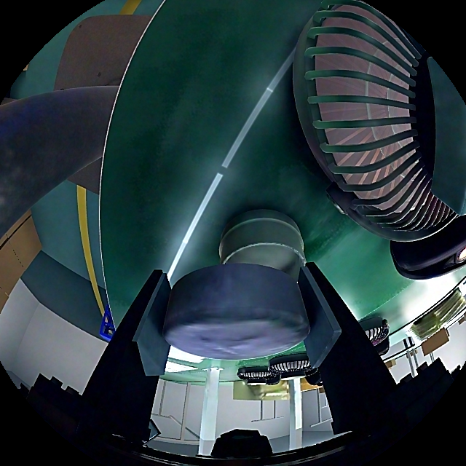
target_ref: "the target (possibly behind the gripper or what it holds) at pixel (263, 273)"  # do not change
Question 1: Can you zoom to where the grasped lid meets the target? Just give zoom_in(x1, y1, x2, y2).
zoom_in(70, 120, 310, 360)
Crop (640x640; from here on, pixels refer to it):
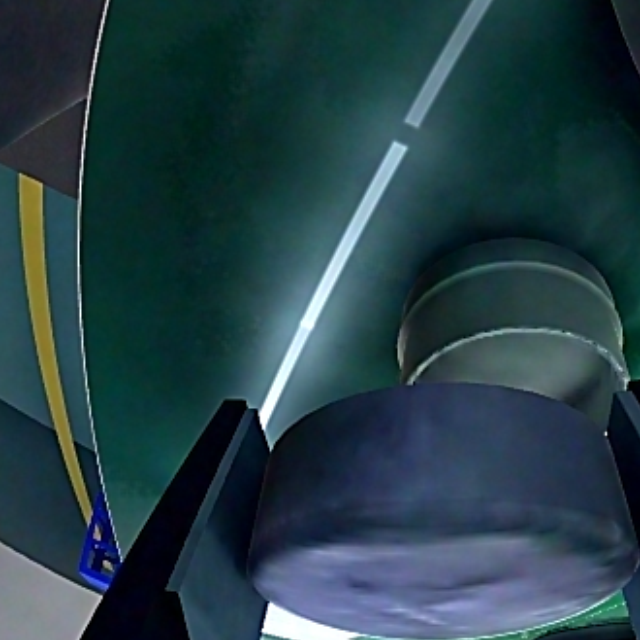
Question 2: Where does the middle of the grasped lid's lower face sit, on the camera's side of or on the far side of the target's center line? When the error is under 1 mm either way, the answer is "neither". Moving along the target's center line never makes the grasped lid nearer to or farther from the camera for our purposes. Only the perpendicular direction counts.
Camera's side
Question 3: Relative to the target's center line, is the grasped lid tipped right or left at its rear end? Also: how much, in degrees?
4° right
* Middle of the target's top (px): (515, 410)
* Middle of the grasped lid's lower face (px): (441, 497)
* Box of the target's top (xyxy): [397, 323, 631, 470]
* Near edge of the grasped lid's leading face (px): (423, 382)
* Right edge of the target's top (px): (629, 404)
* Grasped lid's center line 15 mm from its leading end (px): (443, 574)
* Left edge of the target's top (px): (397, 413)
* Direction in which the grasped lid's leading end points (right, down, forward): [-0.02, -0.62, 0.78]
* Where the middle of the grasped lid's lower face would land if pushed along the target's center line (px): (447, 365)
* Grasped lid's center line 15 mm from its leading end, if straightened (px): (437, 575)
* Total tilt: 4°
